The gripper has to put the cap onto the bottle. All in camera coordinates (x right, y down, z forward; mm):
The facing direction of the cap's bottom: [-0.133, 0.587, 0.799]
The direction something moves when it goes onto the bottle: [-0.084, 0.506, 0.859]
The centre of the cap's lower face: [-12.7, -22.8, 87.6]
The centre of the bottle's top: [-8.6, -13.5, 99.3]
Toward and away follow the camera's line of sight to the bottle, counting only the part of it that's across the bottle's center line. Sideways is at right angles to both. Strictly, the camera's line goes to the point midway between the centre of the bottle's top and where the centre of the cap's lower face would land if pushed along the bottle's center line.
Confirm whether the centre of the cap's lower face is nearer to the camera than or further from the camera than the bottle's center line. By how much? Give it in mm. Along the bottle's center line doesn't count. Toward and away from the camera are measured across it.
2.5 mm further
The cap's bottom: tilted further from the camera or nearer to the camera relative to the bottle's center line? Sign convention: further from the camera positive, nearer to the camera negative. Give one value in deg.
-6
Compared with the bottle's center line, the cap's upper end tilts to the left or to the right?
Right
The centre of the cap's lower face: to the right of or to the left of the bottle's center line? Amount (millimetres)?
5.1 mm left
